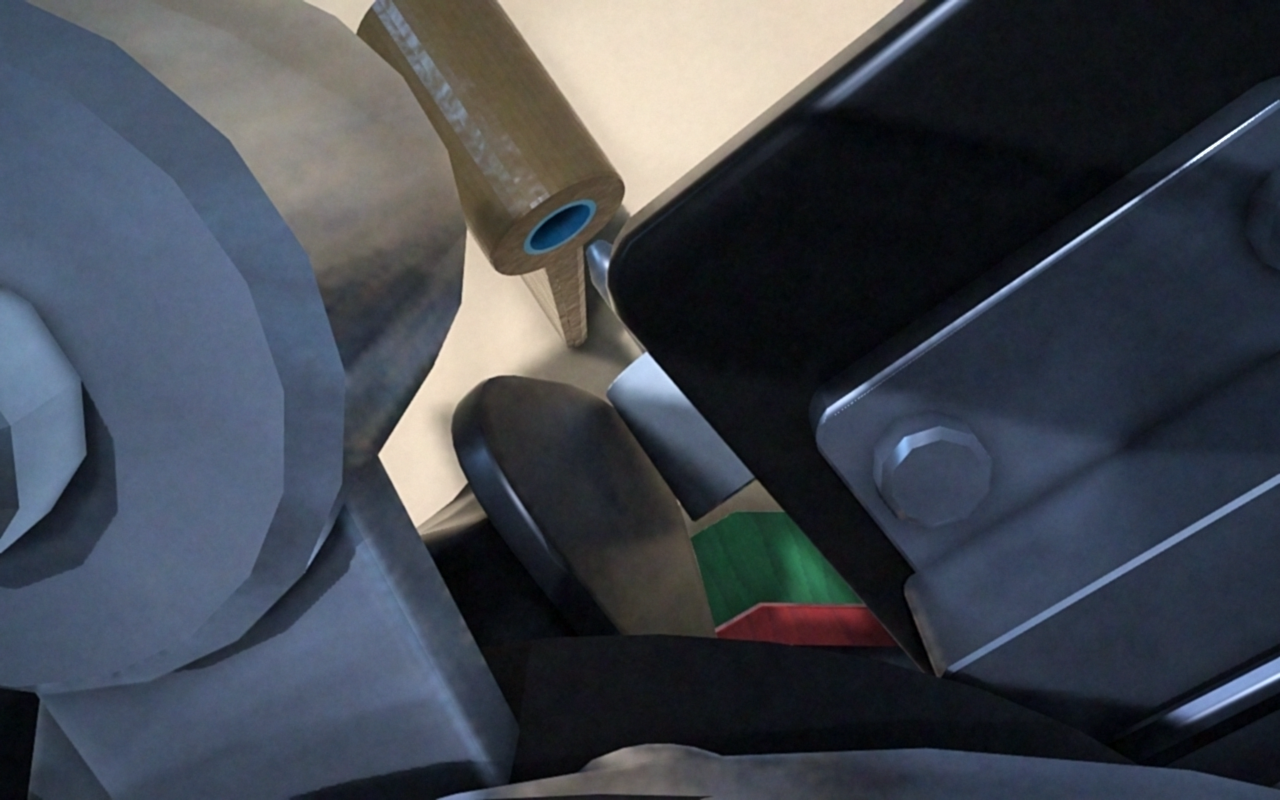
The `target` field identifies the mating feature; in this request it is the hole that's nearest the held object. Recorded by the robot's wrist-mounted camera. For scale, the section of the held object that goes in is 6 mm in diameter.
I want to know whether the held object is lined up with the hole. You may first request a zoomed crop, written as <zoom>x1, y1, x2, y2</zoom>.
<zoom>490, 140, 640, 290</zoom>
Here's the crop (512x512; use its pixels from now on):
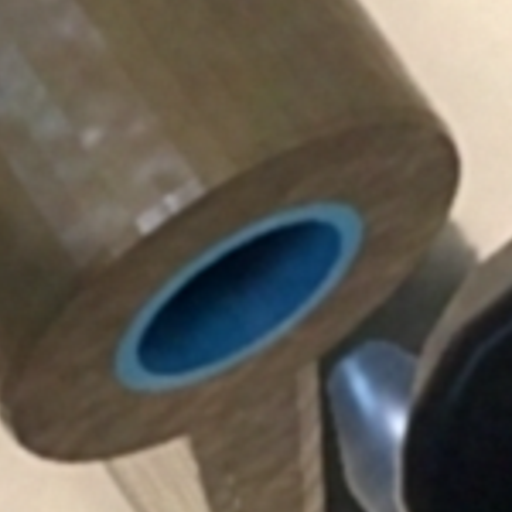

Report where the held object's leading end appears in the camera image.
x=354, y=358

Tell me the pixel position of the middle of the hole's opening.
x=240, y=299

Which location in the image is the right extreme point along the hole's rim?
x=339, y=230

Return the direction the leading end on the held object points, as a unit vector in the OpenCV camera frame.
[-0.56, -0.81, 0.14]

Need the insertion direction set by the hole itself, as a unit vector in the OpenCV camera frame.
[-0.54, -0.81, 0.20]

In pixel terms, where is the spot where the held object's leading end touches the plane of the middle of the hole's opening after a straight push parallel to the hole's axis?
x=269, y=234

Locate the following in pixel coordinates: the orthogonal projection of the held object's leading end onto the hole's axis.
x=321, y=420

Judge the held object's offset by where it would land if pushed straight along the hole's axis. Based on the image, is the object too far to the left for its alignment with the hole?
No

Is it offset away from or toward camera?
Toward

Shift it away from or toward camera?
Away

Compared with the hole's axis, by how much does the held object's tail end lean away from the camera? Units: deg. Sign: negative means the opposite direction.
+3.8

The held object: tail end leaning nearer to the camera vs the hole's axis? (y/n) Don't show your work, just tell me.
No
